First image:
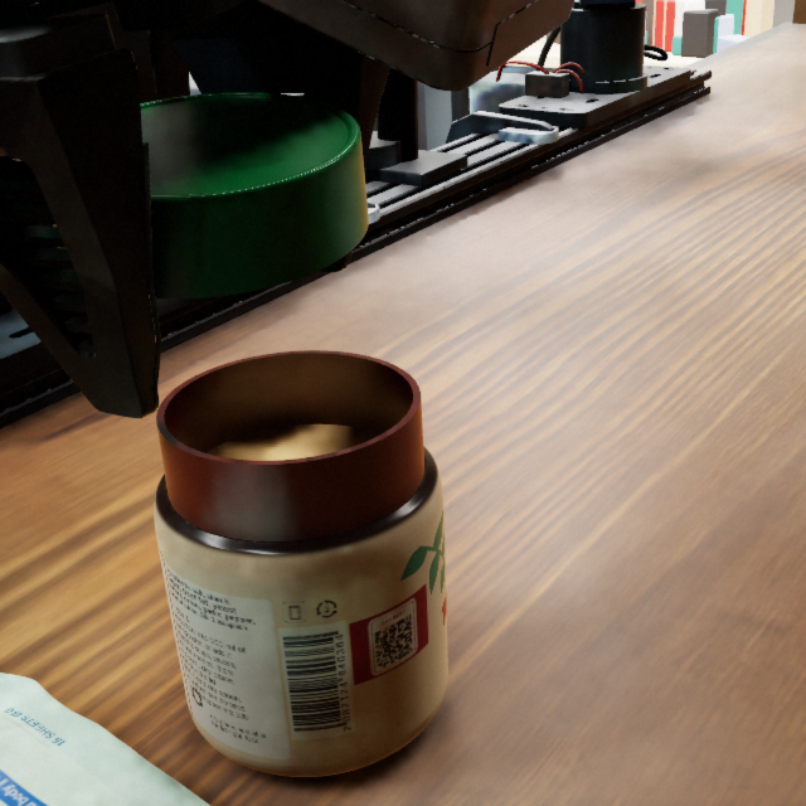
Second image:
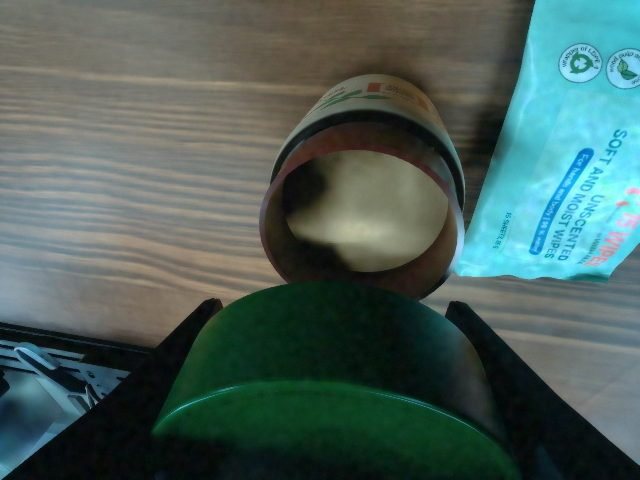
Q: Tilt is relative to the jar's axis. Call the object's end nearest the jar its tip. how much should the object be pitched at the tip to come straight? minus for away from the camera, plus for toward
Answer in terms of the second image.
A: +4°
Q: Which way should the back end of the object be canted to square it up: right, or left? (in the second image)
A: It should be canted left.
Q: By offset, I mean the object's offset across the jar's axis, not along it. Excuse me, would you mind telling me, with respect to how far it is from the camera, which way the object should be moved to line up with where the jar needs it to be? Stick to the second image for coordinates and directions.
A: Nearer the camera
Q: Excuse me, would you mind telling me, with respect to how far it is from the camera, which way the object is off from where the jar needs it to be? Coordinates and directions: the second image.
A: Too far from the camera
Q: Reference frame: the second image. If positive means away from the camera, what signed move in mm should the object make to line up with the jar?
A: -17.5 mm
